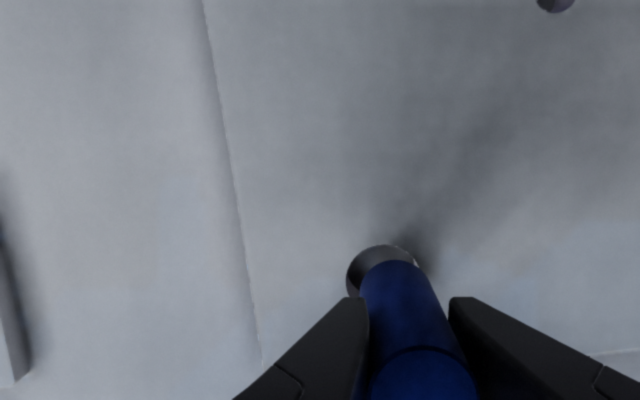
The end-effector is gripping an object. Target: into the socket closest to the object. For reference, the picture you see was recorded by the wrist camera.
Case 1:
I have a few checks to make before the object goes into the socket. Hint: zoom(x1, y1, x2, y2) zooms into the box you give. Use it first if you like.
zoom(270, 160, 510, 400)
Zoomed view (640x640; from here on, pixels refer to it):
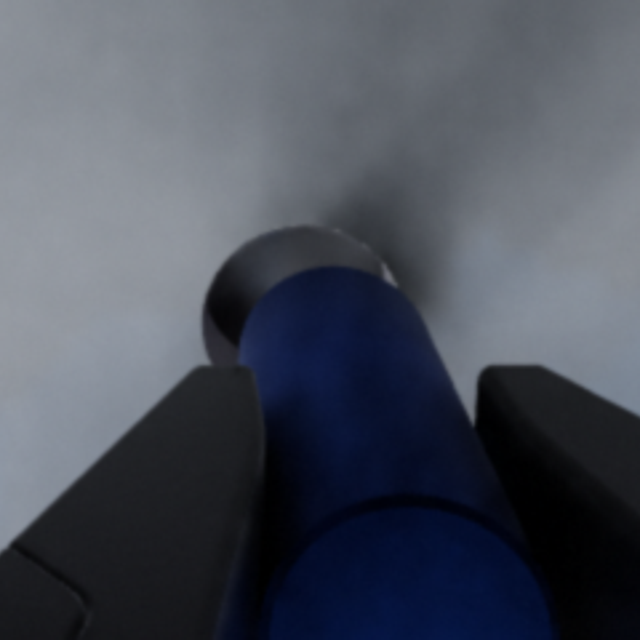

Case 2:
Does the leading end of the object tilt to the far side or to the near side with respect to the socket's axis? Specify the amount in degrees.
1° to the far side

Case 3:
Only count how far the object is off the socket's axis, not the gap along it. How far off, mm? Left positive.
-2.0 mm

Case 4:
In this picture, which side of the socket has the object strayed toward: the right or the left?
It has strayed toward the right.

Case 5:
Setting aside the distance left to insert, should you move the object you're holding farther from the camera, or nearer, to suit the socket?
Nearer

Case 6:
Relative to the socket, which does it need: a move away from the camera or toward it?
toward
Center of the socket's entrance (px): [302, 322]
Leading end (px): [334, 355]
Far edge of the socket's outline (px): [325, 415]
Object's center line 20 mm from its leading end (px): [358, 441]
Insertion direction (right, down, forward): [0.04, -0.17, 0.98]
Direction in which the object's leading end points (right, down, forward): [0.04, -0.15, 0.99]
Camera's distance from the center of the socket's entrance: 14.1 cm

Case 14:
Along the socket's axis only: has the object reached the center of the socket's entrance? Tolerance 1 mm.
No
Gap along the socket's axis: 5.7 mm
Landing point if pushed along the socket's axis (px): [329, 334]
